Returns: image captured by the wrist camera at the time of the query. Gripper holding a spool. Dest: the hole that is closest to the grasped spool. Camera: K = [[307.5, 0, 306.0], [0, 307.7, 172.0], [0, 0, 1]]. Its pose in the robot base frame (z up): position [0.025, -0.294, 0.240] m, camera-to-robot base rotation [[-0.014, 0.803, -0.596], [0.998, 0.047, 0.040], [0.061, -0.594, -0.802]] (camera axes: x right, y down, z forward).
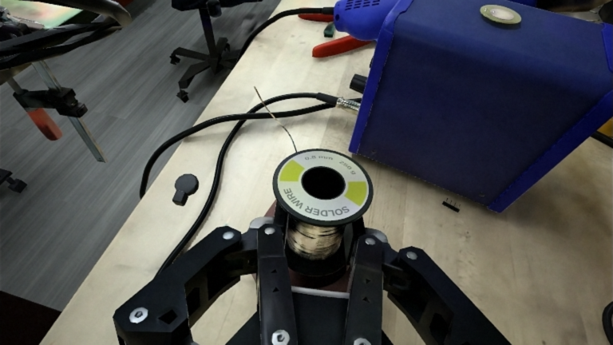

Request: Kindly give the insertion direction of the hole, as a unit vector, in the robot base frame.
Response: [0.00, 0.00, -1.00]
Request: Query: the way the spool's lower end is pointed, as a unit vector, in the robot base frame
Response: [0.13, -0.02, -0.99]
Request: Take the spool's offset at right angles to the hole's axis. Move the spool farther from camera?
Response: No
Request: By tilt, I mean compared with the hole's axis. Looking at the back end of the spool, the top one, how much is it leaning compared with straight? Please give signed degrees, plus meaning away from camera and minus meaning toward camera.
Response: +8°
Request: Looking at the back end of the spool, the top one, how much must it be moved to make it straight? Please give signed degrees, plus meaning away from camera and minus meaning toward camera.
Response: -8°
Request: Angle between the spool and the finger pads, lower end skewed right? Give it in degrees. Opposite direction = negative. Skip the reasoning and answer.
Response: 0
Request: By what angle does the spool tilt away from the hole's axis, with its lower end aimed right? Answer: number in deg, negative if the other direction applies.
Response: 0
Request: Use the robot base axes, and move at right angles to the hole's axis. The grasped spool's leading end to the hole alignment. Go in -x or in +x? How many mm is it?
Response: 3.4 mm +x
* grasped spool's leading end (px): (313, 237)
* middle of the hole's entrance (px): (311, 244)
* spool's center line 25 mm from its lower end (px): (317, 214)
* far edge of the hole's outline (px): (318, 208)
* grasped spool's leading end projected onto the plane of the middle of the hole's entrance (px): (312, 240)
